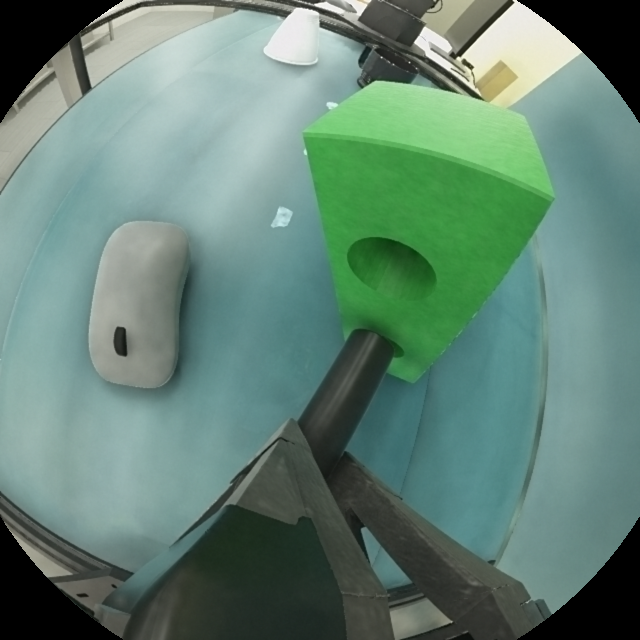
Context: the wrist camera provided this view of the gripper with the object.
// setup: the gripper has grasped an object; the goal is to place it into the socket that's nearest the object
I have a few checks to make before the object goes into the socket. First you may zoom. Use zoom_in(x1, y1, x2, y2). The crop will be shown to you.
zoom_in(240, 250, 500, 510)
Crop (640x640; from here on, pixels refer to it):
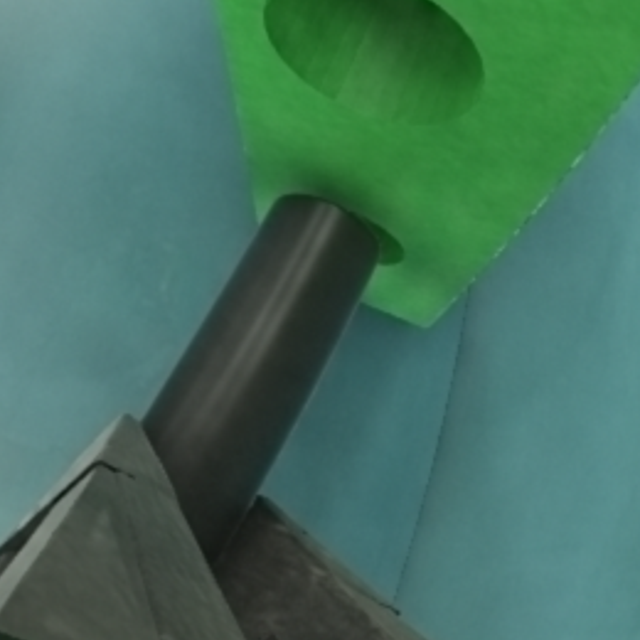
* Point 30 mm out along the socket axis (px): [281, 366]
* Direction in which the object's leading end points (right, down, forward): [0.50, -0.76, 0.42]
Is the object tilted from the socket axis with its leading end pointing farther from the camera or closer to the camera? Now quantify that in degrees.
Farther, 7.3°
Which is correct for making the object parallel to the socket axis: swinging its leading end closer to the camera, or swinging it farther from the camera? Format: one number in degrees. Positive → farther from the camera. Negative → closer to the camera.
-7.3
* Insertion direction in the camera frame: [0.45, -0.84, 0.32]
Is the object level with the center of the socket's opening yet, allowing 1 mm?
No
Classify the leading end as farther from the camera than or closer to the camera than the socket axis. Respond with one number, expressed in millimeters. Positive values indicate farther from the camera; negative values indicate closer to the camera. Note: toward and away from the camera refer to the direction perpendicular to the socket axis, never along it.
-16.2
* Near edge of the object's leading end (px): [338, 202]
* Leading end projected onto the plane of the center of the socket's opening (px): [339, 200]
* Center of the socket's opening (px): [342, 233]
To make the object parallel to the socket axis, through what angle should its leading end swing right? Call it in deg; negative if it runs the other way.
-3.2
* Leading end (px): [327, 229]
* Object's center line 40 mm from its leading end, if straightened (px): [229, 435]
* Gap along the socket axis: 6.1 mm
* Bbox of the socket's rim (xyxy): [281, 198, 405, 265]
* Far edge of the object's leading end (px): [317, 252]
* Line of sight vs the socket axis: 70.9°
